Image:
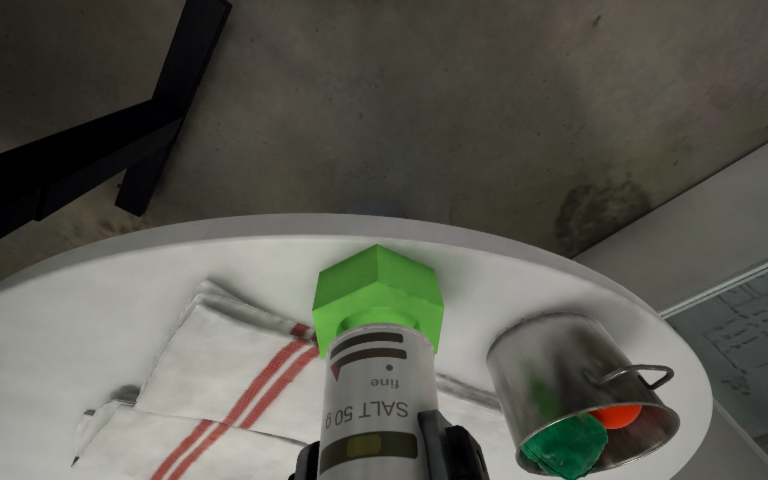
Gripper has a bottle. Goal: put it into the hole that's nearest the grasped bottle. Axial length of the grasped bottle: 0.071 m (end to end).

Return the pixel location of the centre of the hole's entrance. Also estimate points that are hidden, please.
(379, 334)
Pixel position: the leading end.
(380, 355)
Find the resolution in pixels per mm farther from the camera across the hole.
1.1
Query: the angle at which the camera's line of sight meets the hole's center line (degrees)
52
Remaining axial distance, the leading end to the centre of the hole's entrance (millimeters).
32.1 mm
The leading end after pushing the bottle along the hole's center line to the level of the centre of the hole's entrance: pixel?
(378, 301)
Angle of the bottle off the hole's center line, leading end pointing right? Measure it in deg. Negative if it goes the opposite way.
1
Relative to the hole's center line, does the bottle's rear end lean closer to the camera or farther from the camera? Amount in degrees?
0 degrees
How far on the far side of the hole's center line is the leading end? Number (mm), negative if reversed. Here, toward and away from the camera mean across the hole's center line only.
-26.9
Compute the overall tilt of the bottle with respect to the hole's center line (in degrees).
1
